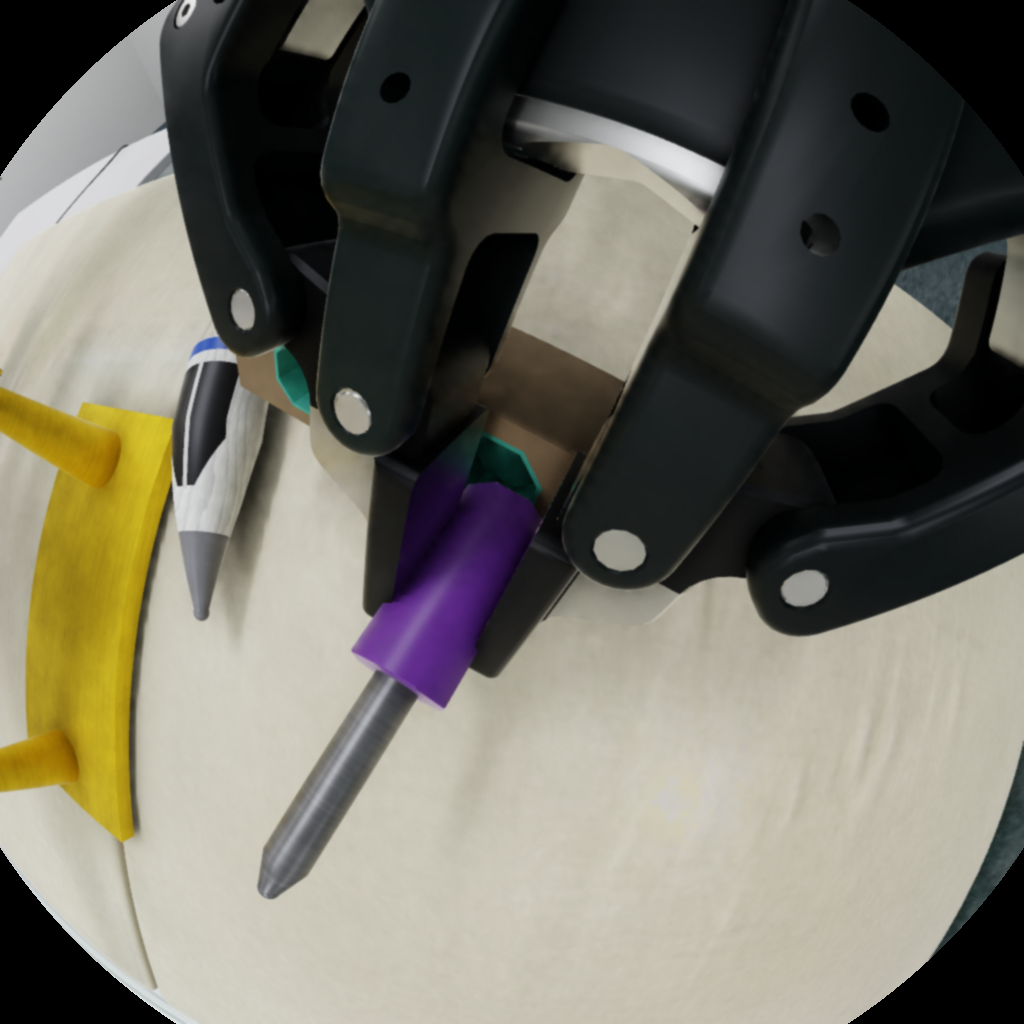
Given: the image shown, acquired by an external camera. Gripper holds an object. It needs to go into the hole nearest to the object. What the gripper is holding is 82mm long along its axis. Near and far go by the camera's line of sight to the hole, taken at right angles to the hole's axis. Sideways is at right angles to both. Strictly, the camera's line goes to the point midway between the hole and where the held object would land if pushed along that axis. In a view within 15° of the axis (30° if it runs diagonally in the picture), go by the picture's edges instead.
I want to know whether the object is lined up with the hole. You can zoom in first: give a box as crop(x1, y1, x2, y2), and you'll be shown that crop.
crop(180, 370, 670, 860)
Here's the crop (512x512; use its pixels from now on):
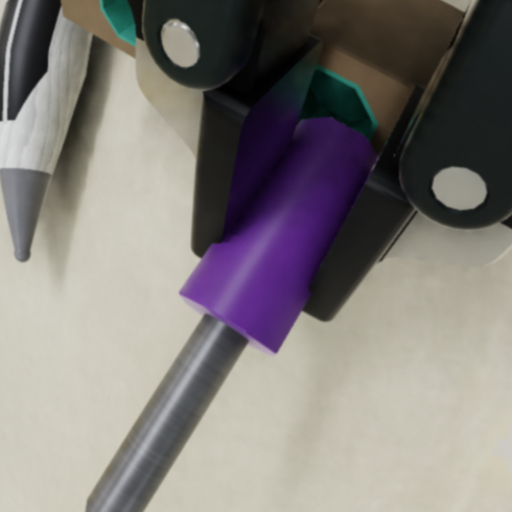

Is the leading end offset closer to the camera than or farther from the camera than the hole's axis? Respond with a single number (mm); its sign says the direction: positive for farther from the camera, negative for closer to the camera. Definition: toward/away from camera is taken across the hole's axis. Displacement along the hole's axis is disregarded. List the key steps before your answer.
Leading end at (338, 150), hole at (324, 113)
Gap along the axis ≈ 4.0 mm
Pushed straight in, it lands at (347, 137)
Its miss has a component of 6.6 px farther from the camera
Scale that way ≈ 3.58 px/mm
Offset = 6.6 / 3.58 = 1.8 mm
Answer: 1.8

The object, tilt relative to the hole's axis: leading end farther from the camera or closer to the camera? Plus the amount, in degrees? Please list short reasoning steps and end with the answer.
If it were straight, the object would be seen about 49° from end-on
It's seen about 58° from end-on
Its rear end leans 58 - 49 = 9° farther from the camera, so its leading end points closer to the camera
Answer: closer, 9°

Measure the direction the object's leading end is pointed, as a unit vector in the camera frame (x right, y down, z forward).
[0.44, -0.71, 0.54]

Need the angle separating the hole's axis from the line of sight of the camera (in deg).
47°

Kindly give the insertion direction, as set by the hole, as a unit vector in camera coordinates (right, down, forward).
[0.40, -0.63, 0.66]

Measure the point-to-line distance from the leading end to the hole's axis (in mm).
6.5 mm
